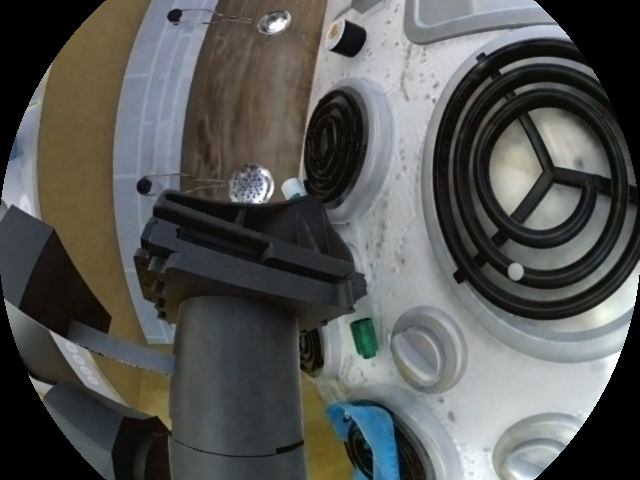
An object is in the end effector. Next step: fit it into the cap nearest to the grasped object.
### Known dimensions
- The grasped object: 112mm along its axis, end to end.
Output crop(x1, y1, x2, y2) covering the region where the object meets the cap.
crop(300, 260, 400, 360)
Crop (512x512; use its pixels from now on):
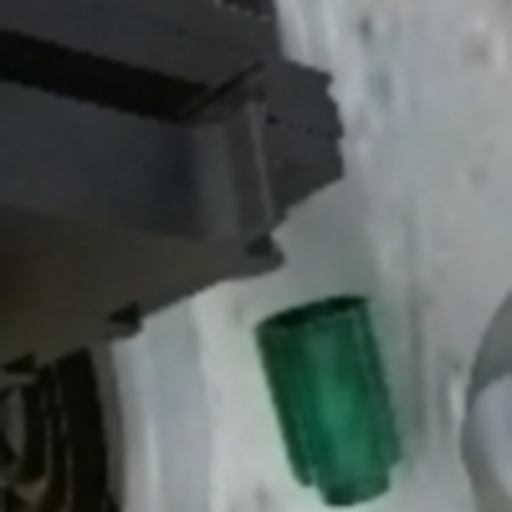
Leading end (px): (275, 269)
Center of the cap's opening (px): (311, 311)
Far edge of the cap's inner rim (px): (309, 303)
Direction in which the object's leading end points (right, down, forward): [0.41, 0.84, -0.36]
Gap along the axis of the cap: 7.8 mm
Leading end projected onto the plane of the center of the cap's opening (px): (289, 325)
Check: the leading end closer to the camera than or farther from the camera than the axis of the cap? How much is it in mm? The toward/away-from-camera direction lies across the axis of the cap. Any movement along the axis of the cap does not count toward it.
Unclear from this view: somewhere between 10.0 mm closer and 6.0 mm farther. A closer look or another angle would help.
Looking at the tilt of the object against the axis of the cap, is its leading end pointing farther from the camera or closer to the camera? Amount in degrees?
Closer, 8 deg
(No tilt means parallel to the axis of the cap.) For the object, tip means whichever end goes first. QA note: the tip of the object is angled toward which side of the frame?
Right
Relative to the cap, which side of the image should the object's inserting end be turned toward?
Left
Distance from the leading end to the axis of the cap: 6.5 mm
